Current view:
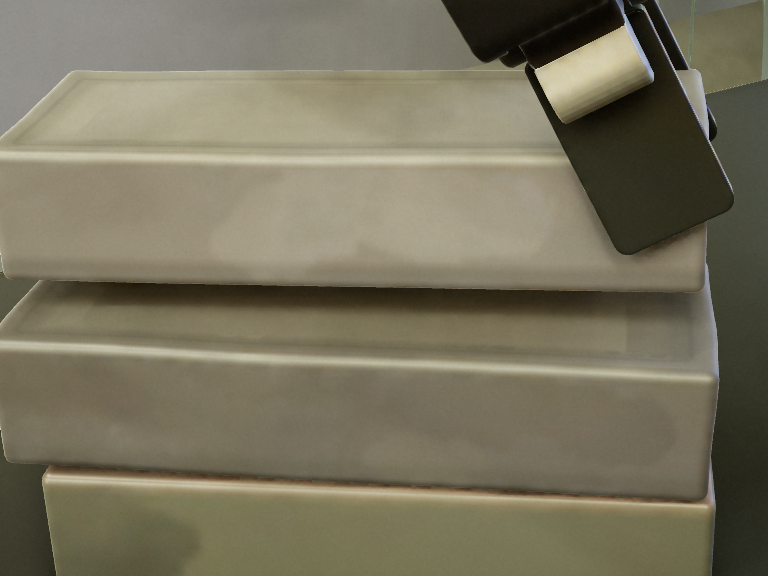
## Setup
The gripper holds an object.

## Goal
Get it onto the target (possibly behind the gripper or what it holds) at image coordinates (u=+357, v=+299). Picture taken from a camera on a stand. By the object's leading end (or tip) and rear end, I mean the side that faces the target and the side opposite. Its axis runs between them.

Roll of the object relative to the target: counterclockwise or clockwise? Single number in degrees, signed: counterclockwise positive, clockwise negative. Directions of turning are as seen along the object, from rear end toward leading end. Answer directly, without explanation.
1
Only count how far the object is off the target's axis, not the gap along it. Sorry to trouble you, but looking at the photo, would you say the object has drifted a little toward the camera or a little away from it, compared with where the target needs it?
away
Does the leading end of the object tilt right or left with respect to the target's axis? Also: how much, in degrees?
1 degree right
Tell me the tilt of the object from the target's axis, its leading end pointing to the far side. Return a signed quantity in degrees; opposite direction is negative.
1
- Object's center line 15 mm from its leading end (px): (358, 163)
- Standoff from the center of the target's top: 7.5 mm
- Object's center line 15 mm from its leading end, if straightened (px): (359, 162)
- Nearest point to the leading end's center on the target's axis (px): (355, 263)
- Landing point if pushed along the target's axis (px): (364, 270)
